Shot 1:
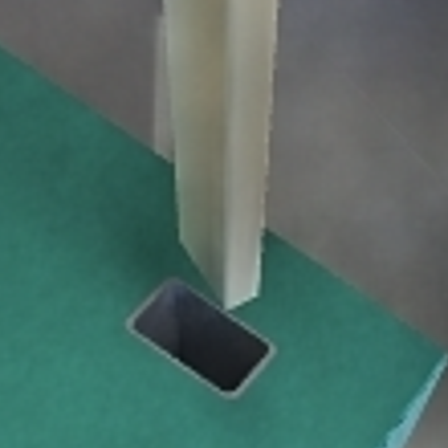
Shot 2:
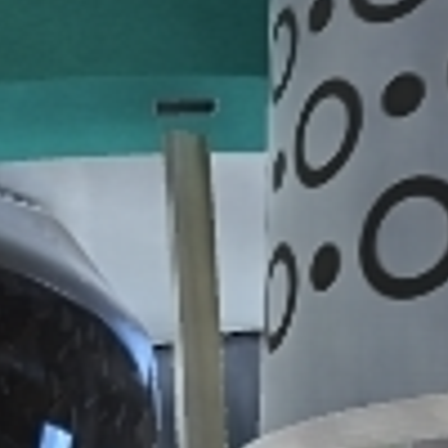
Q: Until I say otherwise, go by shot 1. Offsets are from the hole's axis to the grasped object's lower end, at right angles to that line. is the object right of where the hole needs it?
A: yes
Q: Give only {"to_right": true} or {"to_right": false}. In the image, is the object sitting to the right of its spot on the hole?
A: {"to_right": true}
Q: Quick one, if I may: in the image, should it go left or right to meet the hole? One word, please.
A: left
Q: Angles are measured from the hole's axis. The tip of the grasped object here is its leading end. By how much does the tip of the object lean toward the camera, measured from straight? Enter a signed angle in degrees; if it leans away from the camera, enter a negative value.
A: 1.9°
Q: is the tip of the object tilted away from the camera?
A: no
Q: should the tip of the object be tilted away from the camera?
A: yes
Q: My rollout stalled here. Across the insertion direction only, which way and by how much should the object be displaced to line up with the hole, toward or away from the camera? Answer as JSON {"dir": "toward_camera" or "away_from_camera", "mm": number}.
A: {"dir": "toward_camera", "mm": 2.8}
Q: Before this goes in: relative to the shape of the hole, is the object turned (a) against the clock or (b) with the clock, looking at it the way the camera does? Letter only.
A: b
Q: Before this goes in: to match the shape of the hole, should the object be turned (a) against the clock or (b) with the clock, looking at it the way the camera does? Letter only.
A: a
